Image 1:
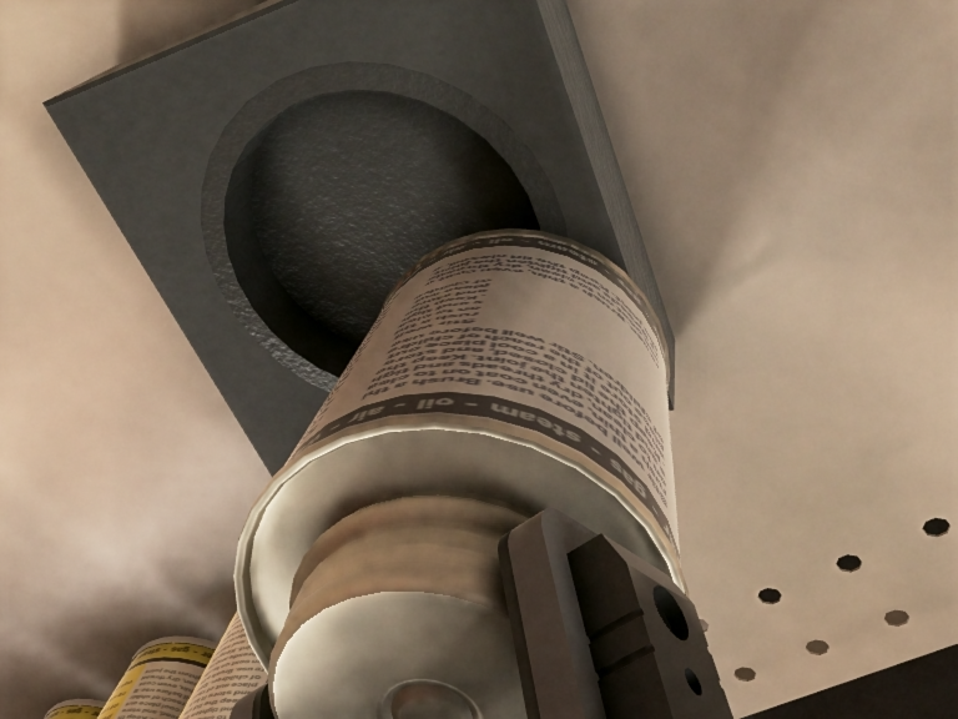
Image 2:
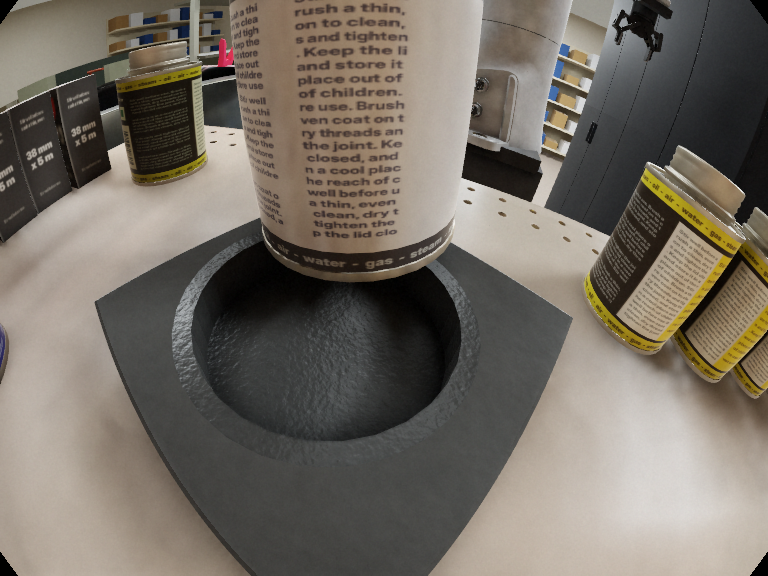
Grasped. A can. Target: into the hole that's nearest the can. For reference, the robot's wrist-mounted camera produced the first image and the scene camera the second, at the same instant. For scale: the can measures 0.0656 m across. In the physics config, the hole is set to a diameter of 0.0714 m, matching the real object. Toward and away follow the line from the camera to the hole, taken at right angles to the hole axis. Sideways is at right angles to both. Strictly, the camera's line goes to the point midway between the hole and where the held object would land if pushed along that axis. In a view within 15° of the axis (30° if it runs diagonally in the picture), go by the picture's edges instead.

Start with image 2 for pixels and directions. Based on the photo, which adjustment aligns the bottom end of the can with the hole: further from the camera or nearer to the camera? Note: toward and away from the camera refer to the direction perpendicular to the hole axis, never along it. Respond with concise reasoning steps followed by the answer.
Image 2: leading end at (358, 216), hole at (326, 306)
Image 1: leading end at (517, 370), hole at (380, 255)
Let g be the gap along the axis, d the offset away from image 2's camera, and s the offset to the right in image 2
s ≈ 6.9 mm
In image 2 it looks 30.9 mm out along the axis: 0.68 g + 0.73 d - 0.04 s = 30.9
In image 1 it looks 38.8 mm across the axis (right is positive): 0.99 d + 0.11 s = 38.8
Solving: g = 4.6 mm, d = 38.4 mm
Final answer: Nearer

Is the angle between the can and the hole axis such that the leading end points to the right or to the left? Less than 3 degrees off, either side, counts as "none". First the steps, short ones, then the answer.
Leading end at (358, 216)
50 mm back along its center line: (356, 66)
If it were straight, that would be at (378, 67)
The difference has a component of 22.2 px to the left
At about 3.66 px/mm, that's 22.2 / 3.66 = 6.1 mm
Its back end leans asin(6.1 / 50) = 7° that way, so its leading end points to the right
Final answer: Right

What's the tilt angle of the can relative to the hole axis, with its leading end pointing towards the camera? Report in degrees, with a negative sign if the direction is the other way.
-1

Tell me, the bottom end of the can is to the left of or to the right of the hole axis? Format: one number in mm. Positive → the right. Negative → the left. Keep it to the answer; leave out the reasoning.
6.9

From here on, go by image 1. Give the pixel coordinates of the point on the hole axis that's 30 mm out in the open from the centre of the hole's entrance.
(335, 325)

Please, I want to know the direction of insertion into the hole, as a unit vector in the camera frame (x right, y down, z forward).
[0.19, -0.53, 0.82]

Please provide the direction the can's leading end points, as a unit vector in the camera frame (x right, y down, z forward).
[0.15, -0.44, 0.89]

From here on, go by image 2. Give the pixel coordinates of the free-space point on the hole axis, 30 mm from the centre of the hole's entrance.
(331, 203)

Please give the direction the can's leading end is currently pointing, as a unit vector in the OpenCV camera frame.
[-0.03, 0.71, 0.70]

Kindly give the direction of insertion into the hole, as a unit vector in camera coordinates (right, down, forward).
[-0.15, 0.72, 0.68]

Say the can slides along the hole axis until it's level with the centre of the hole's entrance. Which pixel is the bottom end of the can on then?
(356, 228)

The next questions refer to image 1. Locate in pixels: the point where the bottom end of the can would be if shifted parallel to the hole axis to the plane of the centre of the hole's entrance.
(520, 359)
